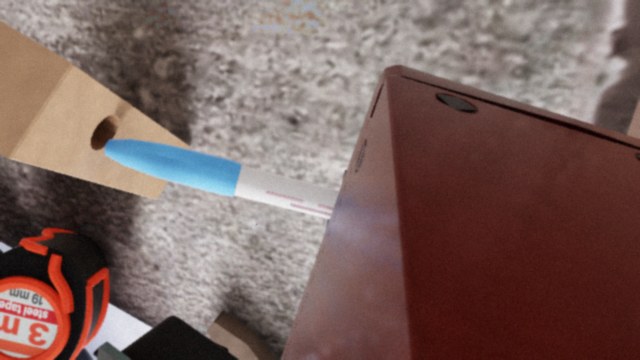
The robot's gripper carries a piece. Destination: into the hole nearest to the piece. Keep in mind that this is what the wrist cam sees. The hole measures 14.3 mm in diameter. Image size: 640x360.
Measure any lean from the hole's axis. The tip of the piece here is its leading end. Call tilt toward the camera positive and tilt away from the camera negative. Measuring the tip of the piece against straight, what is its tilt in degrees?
+10.4°
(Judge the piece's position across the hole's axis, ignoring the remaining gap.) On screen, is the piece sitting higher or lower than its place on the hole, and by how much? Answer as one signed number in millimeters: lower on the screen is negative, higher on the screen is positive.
-4 mm
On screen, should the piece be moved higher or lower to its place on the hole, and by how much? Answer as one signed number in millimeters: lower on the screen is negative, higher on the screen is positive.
+4 mm
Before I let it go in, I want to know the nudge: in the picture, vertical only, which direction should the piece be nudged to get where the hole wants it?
Up
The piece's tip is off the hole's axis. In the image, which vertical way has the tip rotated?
Down
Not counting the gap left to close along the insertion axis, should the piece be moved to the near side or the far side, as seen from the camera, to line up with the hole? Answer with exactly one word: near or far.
near
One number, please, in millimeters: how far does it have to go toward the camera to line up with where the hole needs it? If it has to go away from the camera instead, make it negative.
+2 mm
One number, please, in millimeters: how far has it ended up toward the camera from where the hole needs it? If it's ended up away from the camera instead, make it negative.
-2 mm
